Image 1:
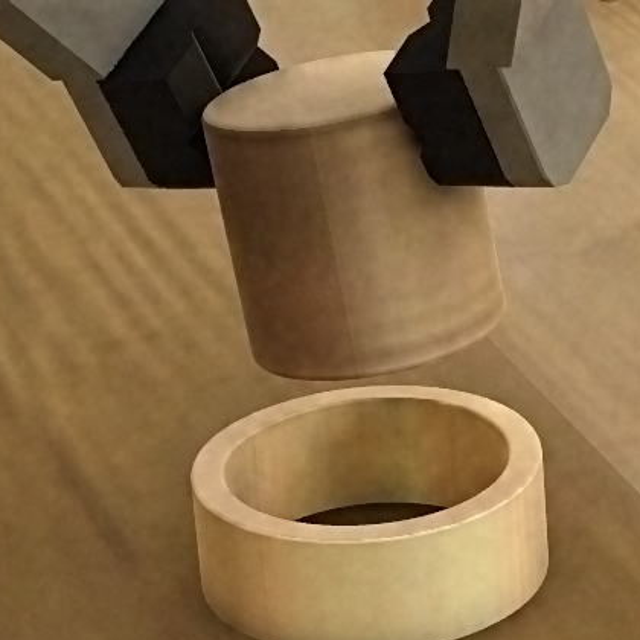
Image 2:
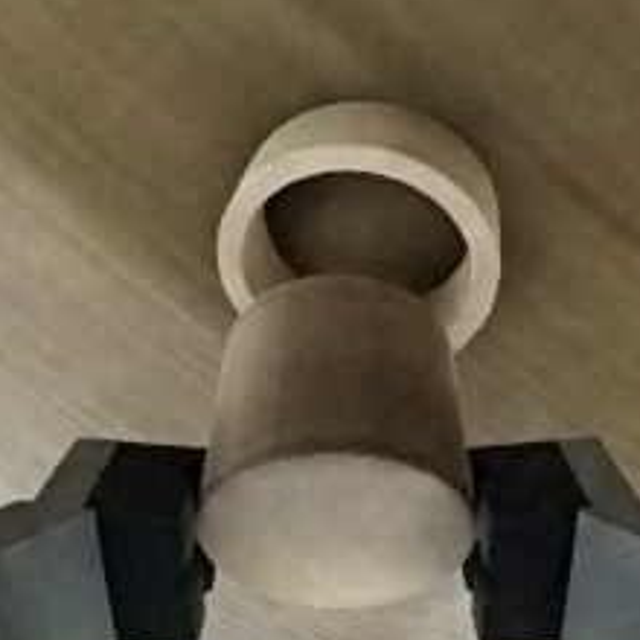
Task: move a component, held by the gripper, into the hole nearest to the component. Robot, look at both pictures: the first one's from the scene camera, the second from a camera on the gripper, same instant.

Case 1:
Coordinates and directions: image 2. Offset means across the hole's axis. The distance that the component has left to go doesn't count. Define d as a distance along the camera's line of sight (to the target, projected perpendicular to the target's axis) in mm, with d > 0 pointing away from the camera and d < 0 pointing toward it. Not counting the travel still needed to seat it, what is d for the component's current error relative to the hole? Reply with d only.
4.2
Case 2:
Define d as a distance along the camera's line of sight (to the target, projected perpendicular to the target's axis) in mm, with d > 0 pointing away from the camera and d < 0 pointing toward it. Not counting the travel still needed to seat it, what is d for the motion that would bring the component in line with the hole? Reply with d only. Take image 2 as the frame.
-4.2
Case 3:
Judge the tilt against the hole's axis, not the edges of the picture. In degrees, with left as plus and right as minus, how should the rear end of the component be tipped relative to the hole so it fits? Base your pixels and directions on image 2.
+8°
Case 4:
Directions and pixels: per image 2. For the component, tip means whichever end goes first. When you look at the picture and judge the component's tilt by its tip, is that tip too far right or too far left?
The tip is too far left.
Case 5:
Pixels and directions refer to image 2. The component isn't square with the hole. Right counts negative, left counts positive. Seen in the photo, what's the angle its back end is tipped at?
-8°
